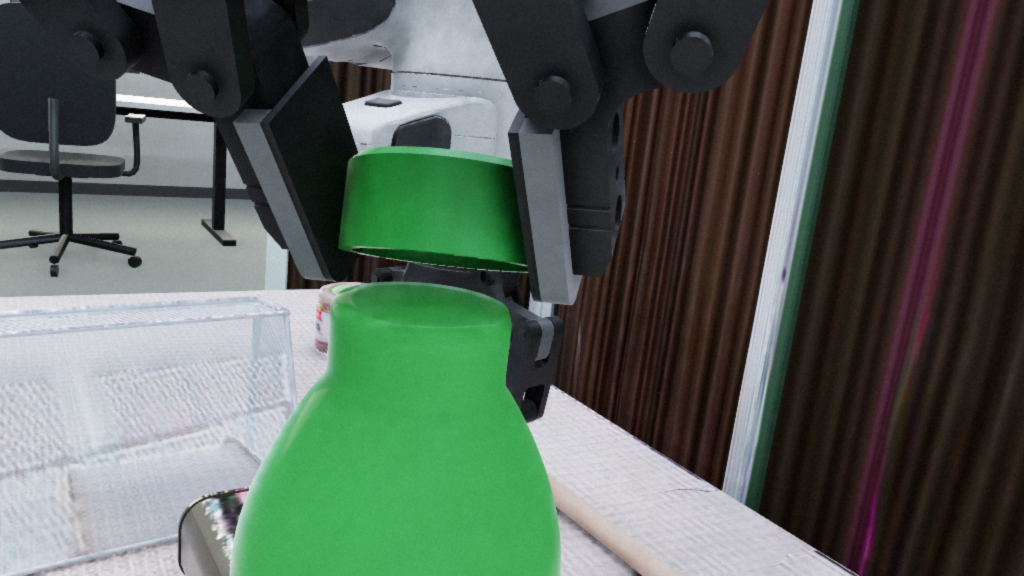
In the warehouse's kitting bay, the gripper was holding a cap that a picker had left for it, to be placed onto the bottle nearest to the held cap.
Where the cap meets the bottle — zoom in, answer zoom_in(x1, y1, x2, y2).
zoom_in(330, 110, 680, 460)
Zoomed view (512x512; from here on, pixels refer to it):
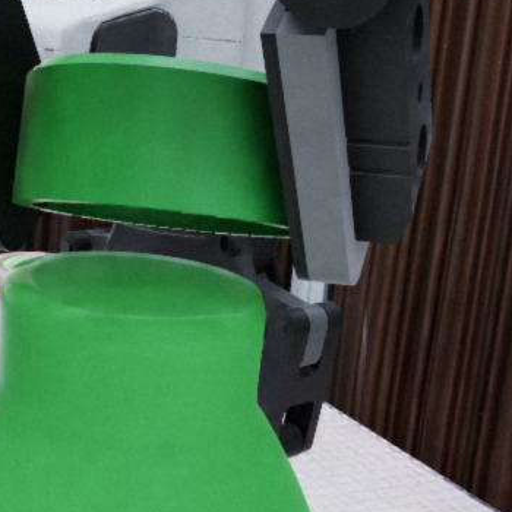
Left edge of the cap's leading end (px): [12, 202]
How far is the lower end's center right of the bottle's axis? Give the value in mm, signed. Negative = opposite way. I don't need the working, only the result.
3.3
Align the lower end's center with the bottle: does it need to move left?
Yes
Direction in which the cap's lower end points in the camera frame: [-0.11, 0.99, -0.03]
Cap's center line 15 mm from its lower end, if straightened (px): [179, 105]
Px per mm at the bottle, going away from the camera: 2.0
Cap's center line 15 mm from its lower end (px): [181, 106]
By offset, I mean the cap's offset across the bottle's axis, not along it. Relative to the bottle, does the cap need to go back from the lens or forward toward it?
Forward toward the lens, 3.1 mm.
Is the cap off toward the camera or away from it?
away
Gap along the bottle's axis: 7.8 mm
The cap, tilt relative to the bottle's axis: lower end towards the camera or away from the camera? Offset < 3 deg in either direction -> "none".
Towards
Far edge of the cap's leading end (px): [165, 228]
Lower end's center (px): [168, 220]
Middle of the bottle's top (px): [136, 282]
